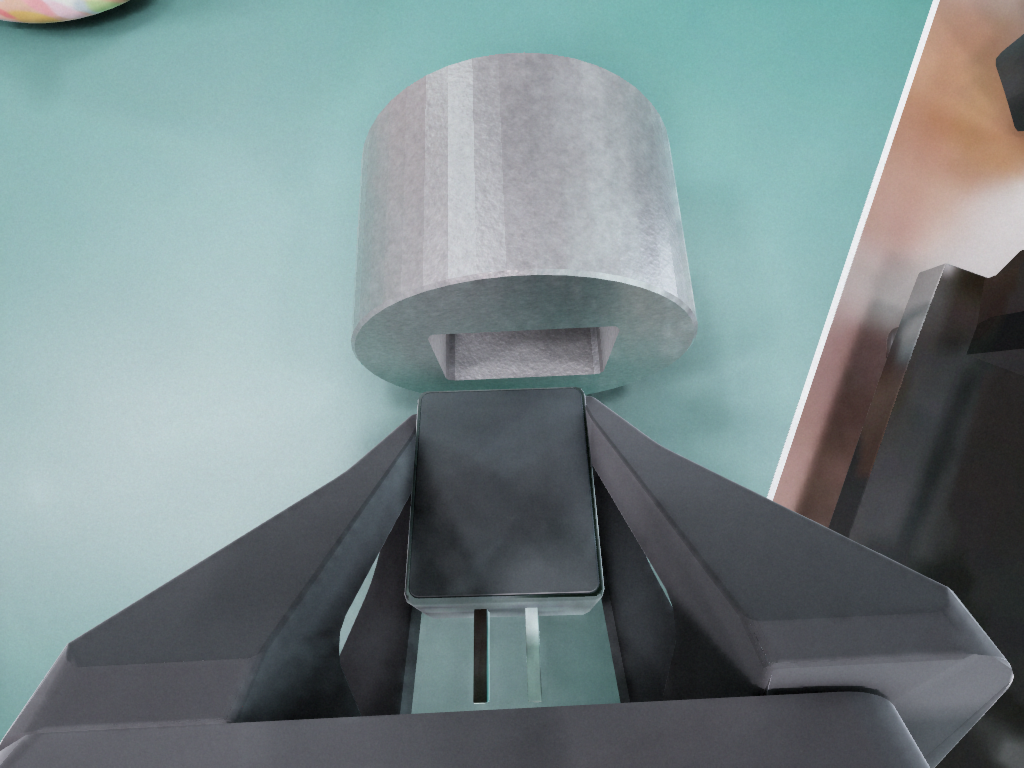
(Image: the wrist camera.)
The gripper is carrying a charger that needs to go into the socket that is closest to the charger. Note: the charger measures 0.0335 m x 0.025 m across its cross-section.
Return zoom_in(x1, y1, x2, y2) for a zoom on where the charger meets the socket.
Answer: zoom_in(220, 168, 820, 768)
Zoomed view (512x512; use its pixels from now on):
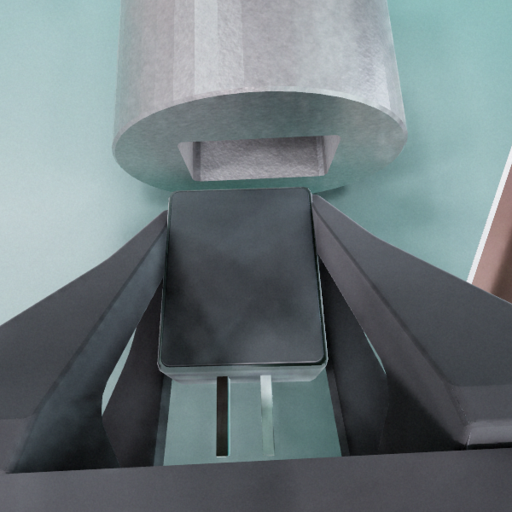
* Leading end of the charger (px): [241, 208]
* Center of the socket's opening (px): [259, 160]
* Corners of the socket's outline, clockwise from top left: [175, 142], [342, 134], [326, 175], [193, 181]
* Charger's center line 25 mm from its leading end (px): [243, 306]
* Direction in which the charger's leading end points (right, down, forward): [-0.02, -0.88, 0.48]
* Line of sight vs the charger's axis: 64.1°
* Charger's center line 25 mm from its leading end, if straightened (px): [245, 309]
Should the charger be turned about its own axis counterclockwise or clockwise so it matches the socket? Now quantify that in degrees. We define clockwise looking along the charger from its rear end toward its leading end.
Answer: 0.5° counterclockwise
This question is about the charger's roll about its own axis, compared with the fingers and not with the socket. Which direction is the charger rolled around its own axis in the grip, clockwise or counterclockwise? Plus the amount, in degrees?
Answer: 0.3° counterclockwise
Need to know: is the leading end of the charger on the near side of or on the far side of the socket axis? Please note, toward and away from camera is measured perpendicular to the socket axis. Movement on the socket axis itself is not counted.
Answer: Far side
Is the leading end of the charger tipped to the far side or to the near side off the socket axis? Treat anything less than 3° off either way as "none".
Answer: Far side
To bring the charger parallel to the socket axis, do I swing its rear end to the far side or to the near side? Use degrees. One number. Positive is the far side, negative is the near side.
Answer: 11.0
